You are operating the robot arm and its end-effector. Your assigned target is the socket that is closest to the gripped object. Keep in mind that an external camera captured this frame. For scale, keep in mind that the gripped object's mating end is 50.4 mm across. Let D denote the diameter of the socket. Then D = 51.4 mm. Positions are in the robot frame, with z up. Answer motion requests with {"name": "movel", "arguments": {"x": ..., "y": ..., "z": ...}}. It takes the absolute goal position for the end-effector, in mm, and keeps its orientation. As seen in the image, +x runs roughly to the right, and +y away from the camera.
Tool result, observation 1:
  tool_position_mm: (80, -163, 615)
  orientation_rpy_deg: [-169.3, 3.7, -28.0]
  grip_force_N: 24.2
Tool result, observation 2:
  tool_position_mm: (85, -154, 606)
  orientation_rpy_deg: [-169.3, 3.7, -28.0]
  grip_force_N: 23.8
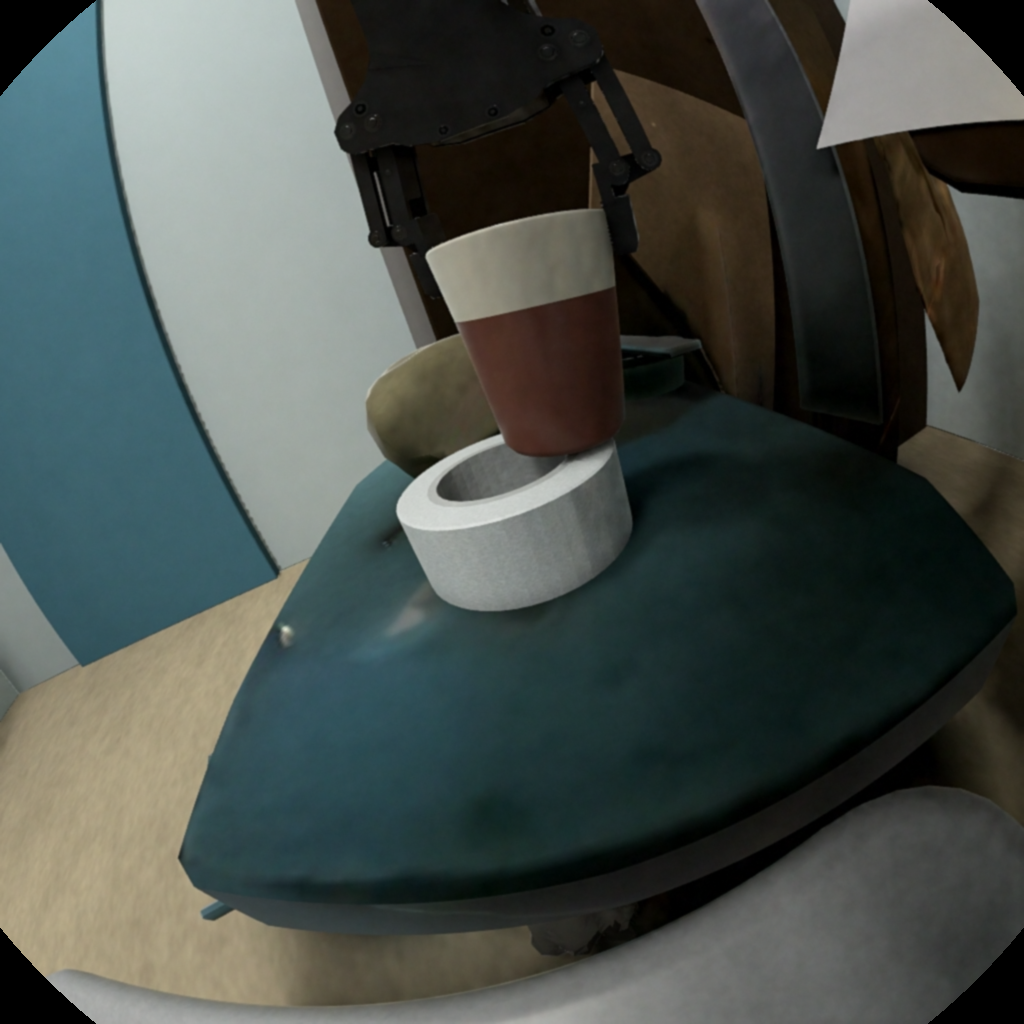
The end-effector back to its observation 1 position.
{"name": "movel", "arguments": {"x": 80, "y": -163, "z": 615}}

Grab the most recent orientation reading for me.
[-169.3, 3.7, -28.0]

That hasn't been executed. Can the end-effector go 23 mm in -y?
{"name": "movel", "arguments": {"x": 85, "y": -177, "z": 606}}

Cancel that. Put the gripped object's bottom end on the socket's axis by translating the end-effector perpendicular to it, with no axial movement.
{"name": "movel", "arguments": {"x": 58, "y": -156, "z": 606}}
